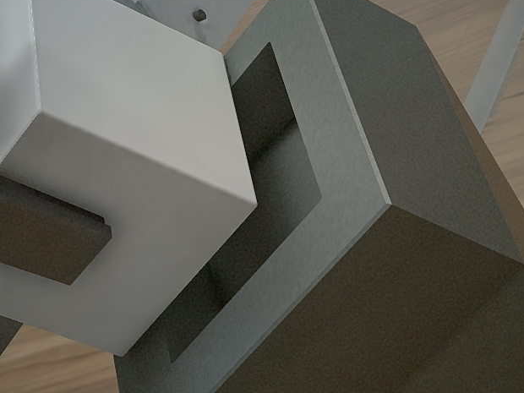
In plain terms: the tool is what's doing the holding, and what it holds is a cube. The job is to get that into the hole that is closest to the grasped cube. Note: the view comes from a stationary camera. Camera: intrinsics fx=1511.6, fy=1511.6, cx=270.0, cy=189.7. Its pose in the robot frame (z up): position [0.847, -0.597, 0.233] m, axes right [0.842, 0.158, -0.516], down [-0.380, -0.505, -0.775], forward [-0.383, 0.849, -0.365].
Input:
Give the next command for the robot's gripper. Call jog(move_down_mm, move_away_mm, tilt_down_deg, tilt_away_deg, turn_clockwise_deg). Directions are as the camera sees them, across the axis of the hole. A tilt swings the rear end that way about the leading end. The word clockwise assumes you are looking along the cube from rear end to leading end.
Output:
jog(-6.0, -22.2, 0, -1, -1)
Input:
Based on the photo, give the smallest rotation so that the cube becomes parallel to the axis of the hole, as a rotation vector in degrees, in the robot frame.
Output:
[1, 1, 1]
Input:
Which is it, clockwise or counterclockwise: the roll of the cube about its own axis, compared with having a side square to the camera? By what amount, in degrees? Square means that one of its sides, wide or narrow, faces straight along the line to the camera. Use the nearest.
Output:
35° clockwise
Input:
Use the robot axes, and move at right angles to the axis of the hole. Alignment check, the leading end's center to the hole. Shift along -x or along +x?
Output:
+x
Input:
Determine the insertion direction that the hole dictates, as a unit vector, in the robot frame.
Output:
[0.33, 0.39, -0.86]
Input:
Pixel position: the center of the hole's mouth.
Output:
(221, 199)
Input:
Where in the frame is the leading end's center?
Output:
(173, 202)
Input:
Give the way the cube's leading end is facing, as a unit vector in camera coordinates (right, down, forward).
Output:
[0.79, 0.35, 0.50]
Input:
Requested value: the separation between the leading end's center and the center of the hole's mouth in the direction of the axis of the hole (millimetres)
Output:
1.2
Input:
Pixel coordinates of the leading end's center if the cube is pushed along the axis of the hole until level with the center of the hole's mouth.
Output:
(177, 204)
